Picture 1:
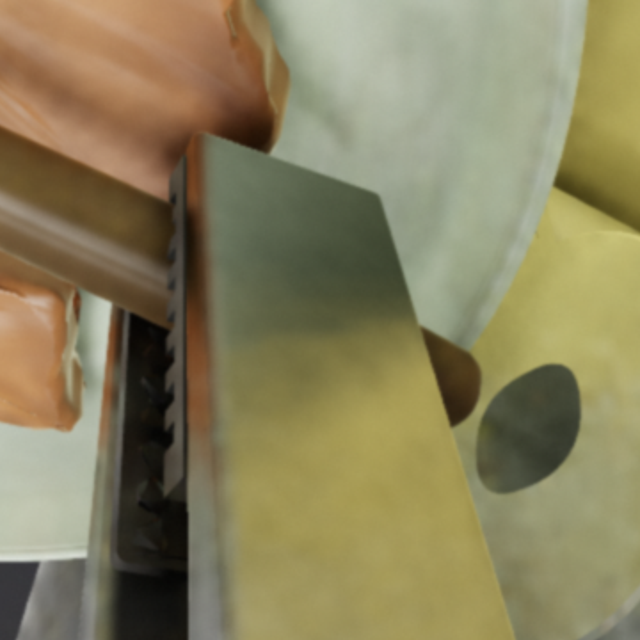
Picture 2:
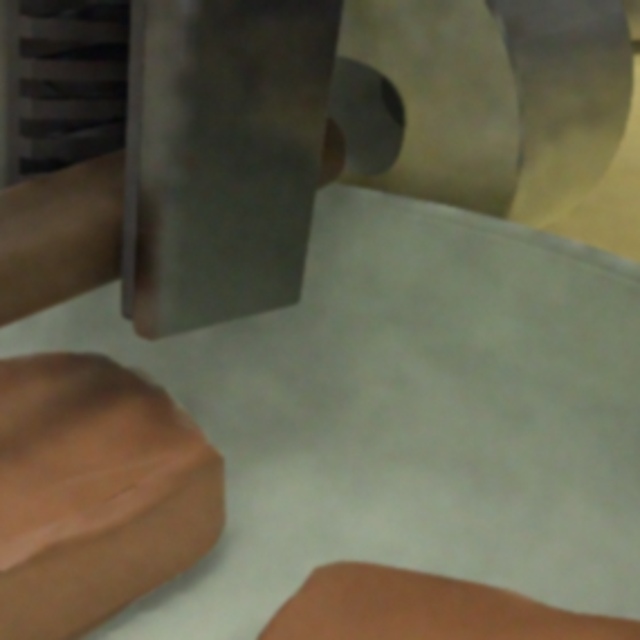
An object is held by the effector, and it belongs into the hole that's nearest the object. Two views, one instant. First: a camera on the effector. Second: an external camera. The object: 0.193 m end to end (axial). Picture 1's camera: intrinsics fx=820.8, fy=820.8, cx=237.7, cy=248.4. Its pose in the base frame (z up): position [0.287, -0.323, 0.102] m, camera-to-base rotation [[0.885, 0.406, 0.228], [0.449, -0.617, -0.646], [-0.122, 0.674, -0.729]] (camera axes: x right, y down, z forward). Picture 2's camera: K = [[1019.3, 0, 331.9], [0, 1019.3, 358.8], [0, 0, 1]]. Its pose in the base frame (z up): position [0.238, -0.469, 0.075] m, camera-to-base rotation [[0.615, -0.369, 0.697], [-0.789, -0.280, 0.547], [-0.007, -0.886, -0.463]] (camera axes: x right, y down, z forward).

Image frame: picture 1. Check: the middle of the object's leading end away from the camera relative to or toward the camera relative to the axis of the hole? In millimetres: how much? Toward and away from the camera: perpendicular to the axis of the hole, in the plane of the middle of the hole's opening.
Away, 2 mm
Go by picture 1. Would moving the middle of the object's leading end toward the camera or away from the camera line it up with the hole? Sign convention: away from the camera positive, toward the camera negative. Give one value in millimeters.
-2
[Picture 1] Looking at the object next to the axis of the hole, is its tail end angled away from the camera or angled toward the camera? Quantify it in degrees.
0°
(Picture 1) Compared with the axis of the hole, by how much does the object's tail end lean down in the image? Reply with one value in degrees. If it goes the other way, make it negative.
0
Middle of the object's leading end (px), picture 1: (460,401)
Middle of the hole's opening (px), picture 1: (524,428)
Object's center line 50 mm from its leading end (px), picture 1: (78,228)
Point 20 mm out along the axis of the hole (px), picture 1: (385,366)
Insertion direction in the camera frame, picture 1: [0.88, 0.41, 0.23]
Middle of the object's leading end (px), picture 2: (319,139)
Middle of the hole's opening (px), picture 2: (349,116)
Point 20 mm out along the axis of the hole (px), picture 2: (251,149)
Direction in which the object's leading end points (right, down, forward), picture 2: [0.62, -0.38, 0.69]
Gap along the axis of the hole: 8 mm
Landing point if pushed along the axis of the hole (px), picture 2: (357,125)
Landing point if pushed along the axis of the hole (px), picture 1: (515,426)
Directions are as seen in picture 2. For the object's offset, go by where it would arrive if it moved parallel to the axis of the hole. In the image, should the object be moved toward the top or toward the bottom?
Top
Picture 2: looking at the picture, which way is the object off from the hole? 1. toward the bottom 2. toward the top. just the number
1
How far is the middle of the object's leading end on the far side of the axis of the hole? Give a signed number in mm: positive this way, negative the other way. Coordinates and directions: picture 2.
-1
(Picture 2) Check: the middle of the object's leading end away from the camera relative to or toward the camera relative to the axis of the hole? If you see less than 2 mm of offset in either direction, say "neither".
neither
